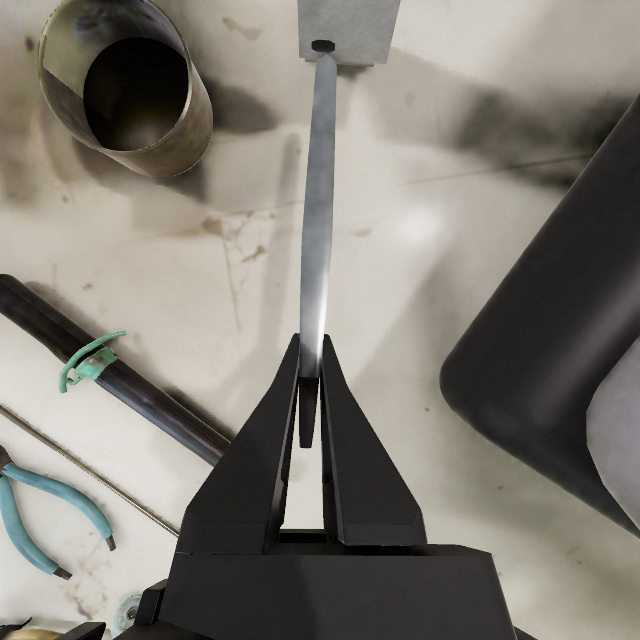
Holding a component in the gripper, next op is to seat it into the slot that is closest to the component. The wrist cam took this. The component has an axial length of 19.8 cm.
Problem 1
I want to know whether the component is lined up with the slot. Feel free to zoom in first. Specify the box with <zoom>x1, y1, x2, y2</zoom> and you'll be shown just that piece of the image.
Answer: <zoom>260, 0, 380, 120</zoom>
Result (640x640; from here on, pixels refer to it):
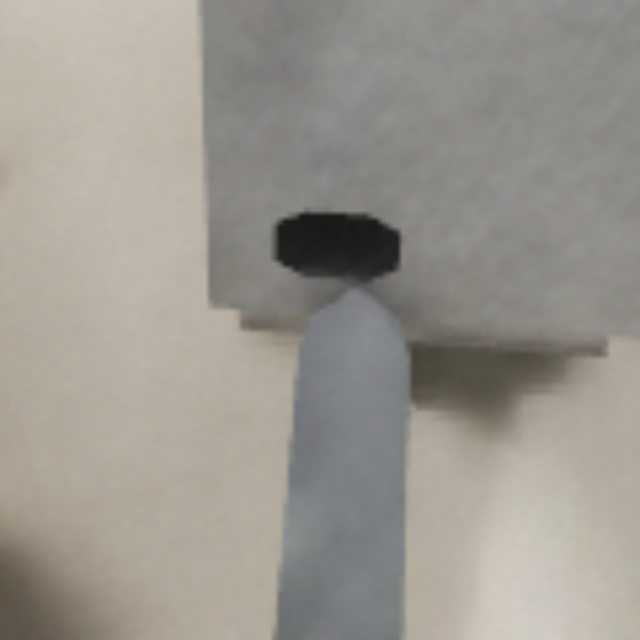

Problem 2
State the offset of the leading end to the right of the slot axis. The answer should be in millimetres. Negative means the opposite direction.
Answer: 2
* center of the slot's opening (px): [337, 246]
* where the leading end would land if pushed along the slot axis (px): [357, 282]
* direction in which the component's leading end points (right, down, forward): [0.05, -0.99, 0.09]
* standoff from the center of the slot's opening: 5 mm

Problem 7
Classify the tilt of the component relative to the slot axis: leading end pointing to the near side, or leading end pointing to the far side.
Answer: near side

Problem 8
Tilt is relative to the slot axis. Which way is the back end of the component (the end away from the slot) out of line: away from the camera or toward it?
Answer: Away from the camera

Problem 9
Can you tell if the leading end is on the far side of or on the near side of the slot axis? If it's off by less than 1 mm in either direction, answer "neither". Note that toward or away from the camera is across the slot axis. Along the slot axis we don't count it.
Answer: far side
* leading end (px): [356, 312]
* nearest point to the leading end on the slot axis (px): [335, 277]
